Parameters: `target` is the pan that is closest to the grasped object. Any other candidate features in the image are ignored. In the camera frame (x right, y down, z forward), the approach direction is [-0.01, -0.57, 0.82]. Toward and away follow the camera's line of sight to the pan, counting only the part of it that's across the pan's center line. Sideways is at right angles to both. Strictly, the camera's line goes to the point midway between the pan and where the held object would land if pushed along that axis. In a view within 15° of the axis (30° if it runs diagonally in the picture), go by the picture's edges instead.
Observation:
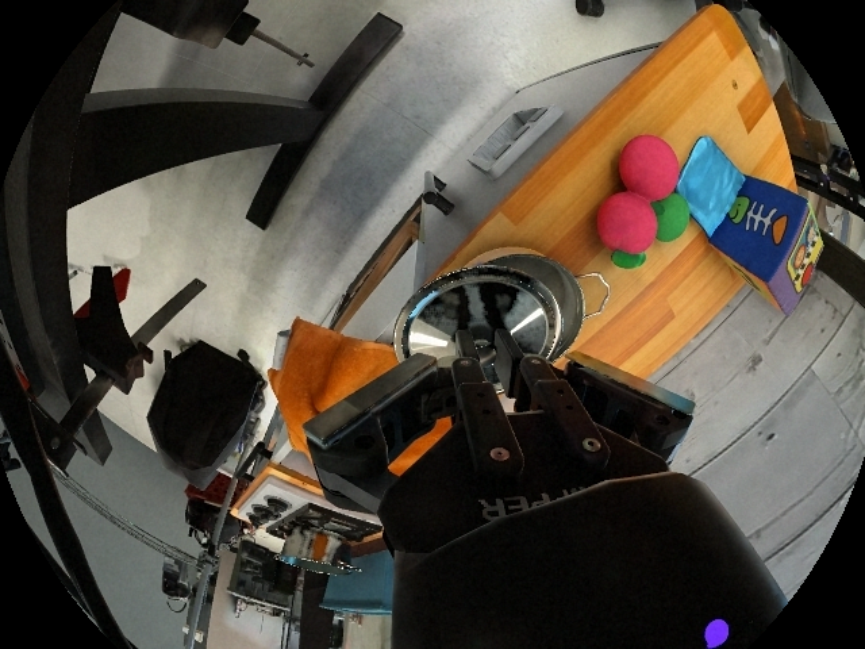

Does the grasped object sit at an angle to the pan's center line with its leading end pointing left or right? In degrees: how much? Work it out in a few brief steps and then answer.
Leading end at (479, 341)
10 mm back along its center line: (482, 353)
If it were straight, that would be at (482, 352)
The difference has a component of 0.4 px left
At about 1.81 px/mm, that's 0.4 / 1.81 = 0.2 mm
Its back end leans asin(0.2 / 10) = 1° that way, so its leading end points right
Final answer: 1 degree right
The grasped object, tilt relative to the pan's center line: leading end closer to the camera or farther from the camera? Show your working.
If it were straight, the grasped object would be seen about 39° from end-on
It's seen about 42° from end-on
Its back end leans 42 - 39 = 3° farther from the camera, so its leading end points closer to the camera
Final answer: Closer
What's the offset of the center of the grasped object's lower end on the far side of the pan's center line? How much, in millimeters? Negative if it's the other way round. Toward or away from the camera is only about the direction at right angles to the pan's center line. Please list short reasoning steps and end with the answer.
Leading end at (479, 341), pan at (515, 325)
Gap along the axis ≈ 21.7 mm
Pushed straight on, it lands at (475, 320)
Its miss has a component of 17.3 px closer to the camera
Scale that way ≈ 1.26 px/mm
Offset = 17.3 / 1.26 = 13.7 mm
Final answer: -13.7
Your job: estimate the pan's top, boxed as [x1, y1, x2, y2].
[439, 254, 585, 380]
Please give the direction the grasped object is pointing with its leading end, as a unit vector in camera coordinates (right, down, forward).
[-0.01, -0.61, 0.79]
